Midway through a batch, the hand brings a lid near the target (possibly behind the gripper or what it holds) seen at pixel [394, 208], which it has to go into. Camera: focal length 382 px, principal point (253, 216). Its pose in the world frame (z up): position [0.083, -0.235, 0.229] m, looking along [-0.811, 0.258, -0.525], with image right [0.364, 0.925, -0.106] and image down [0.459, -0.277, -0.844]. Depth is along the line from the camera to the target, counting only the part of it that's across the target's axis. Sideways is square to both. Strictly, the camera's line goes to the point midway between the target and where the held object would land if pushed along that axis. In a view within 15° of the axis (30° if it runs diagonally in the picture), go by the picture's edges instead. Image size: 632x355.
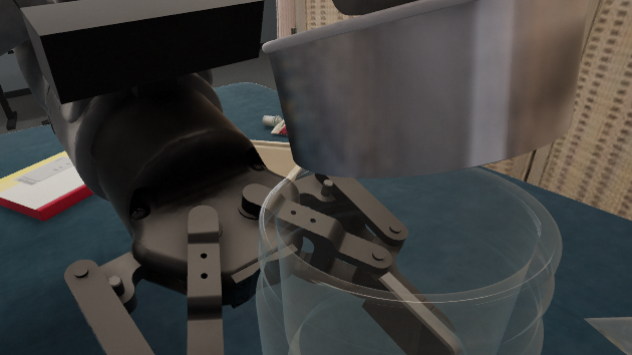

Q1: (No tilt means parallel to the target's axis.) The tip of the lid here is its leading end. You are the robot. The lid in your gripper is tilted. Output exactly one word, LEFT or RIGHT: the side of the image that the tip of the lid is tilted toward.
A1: RIGHT
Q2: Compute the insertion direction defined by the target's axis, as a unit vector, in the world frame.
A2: [0.00, 0.00, -1.00]
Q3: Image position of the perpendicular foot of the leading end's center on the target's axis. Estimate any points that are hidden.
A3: (402, 129)
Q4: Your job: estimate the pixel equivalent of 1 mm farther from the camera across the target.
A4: 2.3
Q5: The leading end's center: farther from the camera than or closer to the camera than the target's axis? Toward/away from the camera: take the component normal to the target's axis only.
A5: closer
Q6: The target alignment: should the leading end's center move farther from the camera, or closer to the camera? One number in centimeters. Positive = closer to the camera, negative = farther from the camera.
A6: -0.2
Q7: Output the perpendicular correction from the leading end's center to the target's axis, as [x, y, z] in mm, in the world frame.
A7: [-2.9, -0.2, 0.0]
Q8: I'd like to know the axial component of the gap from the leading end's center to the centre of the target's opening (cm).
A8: 1.8 cm
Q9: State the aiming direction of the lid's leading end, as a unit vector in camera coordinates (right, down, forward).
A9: [0.23, 0.90, 0.38]
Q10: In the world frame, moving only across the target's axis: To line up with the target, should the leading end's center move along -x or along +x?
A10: -x
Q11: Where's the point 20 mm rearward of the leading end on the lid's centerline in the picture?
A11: (405, 21)
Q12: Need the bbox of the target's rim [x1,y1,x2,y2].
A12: [276, 159, 539, 291]
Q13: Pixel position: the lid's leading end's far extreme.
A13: (416, 108)
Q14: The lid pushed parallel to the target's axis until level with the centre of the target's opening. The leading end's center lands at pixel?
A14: (404, 213)
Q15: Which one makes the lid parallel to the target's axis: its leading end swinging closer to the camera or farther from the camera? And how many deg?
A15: farther, 6°
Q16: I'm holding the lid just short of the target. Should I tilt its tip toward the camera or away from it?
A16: Away from the camera.
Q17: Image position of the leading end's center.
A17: (413, 133)
